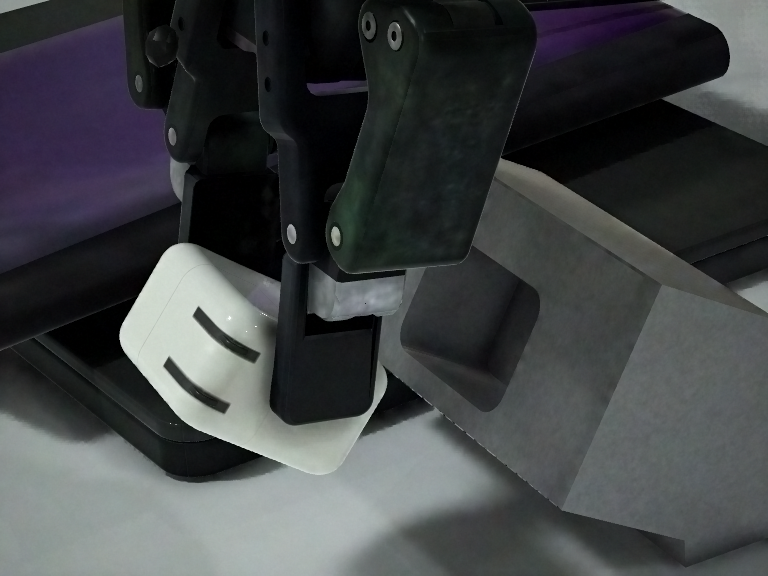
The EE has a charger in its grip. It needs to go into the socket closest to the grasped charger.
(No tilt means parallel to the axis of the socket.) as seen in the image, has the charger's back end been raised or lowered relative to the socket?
it's been raised.

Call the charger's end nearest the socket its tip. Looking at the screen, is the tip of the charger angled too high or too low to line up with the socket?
Too low

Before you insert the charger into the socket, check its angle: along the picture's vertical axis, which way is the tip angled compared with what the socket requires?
Down

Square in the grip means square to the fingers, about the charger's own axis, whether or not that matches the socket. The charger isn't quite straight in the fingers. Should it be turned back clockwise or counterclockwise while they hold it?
It should be turned back counterclockwise, 3 degrees.

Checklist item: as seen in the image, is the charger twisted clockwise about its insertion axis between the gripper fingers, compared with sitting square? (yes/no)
Yes

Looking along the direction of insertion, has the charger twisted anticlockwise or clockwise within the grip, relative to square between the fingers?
clockwise

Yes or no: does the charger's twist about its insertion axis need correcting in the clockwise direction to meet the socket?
No

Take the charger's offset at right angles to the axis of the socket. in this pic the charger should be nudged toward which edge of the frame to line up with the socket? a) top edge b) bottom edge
a

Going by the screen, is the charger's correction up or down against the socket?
The correction is up on the screen.

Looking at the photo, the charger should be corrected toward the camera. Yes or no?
No

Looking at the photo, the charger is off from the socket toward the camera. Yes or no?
Yes

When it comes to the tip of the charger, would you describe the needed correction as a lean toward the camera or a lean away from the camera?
Toward

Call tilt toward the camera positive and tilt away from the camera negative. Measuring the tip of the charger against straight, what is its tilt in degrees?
-2°

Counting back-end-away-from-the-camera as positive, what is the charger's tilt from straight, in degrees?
-2 degrees
